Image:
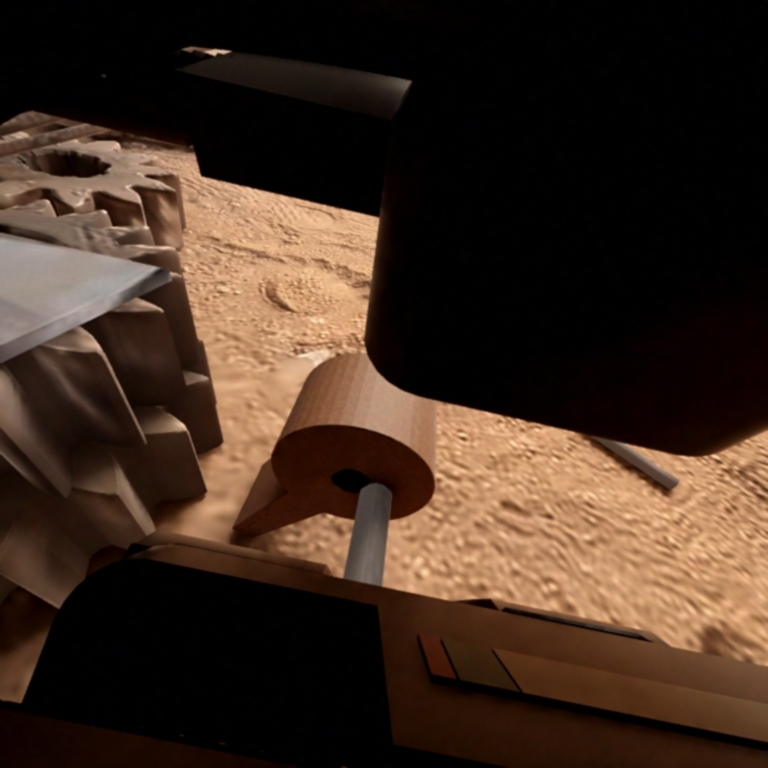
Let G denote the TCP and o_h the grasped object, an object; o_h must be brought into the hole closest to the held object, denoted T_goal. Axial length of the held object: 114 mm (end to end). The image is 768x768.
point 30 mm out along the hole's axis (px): (332, 562)
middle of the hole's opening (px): (351, 481)
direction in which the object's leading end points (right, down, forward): [0.11, -0.55, 0.83]
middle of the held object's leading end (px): (375, 494)
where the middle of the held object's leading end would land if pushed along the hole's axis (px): (376, 491)
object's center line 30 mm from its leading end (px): (364, 571)

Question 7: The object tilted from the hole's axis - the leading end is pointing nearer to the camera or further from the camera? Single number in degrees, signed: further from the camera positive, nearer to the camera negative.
8

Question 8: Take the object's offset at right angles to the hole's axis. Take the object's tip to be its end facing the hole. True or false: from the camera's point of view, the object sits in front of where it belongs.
False

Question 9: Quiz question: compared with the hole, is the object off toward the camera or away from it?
Away from it
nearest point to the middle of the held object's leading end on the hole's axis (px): (351, 483)
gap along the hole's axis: 1.0 mm
